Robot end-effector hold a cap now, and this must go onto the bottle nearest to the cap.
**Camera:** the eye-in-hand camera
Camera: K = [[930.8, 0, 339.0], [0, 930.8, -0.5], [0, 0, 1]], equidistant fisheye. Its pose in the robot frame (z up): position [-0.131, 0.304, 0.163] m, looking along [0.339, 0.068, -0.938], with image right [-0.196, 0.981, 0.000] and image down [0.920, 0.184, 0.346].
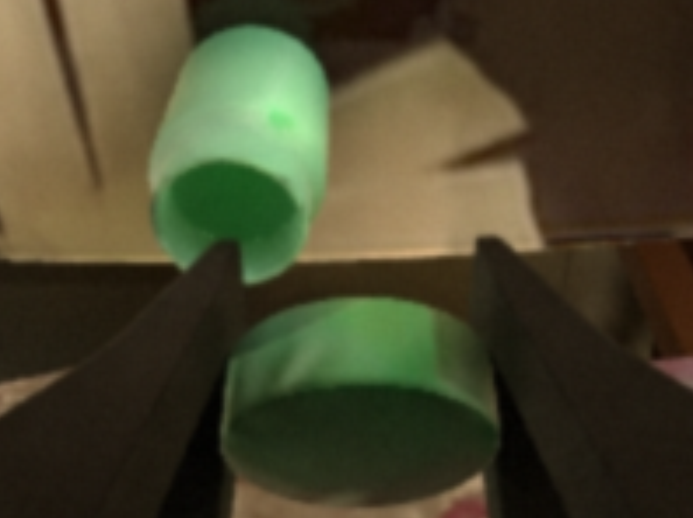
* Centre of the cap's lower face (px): (359,371)
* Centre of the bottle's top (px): (228,224)
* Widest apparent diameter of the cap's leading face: 261 px
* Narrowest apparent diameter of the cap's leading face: 137 px
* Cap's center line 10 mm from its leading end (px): (360,448)
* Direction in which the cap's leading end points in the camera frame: [0.00, -0.57, 0.82]
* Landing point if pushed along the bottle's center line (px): (354,183)

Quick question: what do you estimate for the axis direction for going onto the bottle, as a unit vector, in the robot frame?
[0.00, 0.00, -1.00]

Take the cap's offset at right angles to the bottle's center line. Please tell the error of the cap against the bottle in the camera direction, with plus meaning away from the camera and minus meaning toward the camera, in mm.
-9.4 mm

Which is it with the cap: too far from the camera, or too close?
Too close to the camera, 9.4 mm.

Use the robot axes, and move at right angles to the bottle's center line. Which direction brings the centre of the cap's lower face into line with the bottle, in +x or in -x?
+x

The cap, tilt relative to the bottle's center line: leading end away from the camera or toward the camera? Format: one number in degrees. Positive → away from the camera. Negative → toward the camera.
-14

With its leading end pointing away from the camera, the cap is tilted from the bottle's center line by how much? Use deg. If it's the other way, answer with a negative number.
-14

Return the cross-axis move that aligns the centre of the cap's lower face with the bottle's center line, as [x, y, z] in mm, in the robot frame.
[11.2, -17.5, 0.0]
